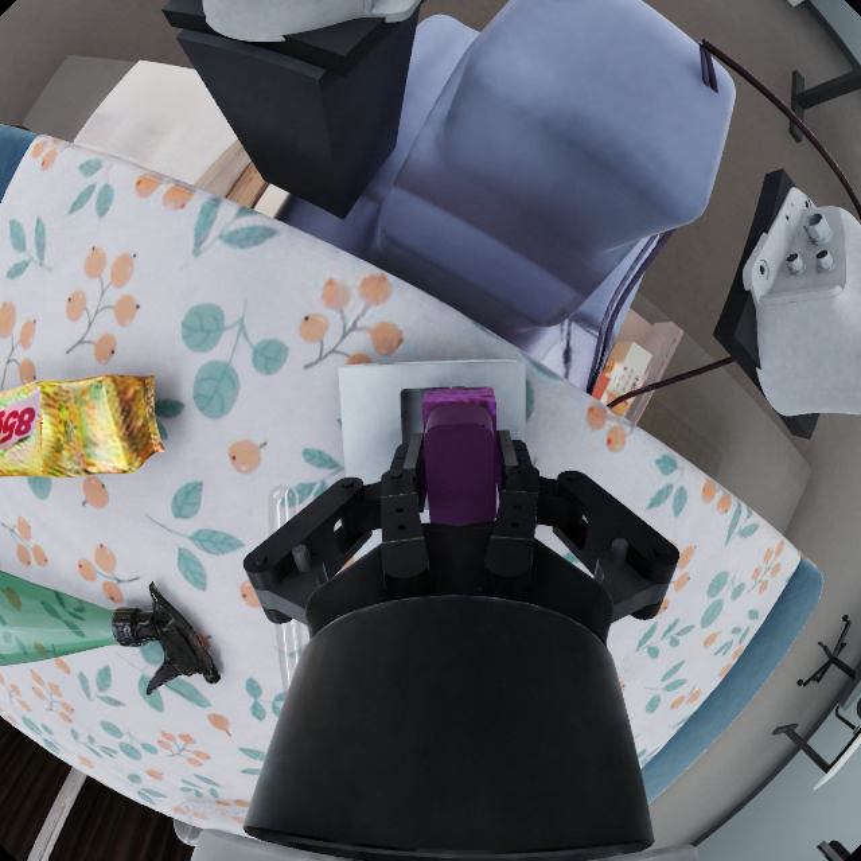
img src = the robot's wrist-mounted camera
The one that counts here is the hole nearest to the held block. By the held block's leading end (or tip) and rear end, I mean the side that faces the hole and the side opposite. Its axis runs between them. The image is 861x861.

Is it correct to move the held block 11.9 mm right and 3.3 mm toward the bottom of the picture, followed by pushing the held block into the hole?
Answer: No. That move goes the wrong way. Tilt the held block's rear end 13 degrees right and 12 degrees toward the top of the picture, pivoting on its leading end. Roll it 3 degrees clockwise, as seen from its rear end. Move the held block 11.9 mm left and 3.3 mm toward the bottom of the picture. Then push it straight in.
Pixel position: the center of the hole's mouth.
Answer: (435, 450)
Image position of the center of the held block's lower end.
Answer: (462, 448)
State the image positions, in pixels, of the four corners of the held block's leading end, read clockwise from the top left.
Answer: (425, 388), (493, 386), (494, 500), (434, 501)
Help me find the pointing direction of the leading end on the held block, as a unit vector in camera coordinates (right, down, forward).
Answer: [0.08, -0.39, 0.92]
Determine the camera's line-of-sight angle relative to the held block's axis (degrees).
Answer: 26 degrees
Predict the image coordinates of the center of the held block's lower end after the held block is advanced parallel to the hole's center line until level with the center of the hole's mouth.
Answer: (458, 443)
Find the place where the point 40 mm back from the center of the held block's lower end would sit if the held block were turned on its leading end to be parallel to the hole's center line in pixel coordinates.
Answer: (483, 470)
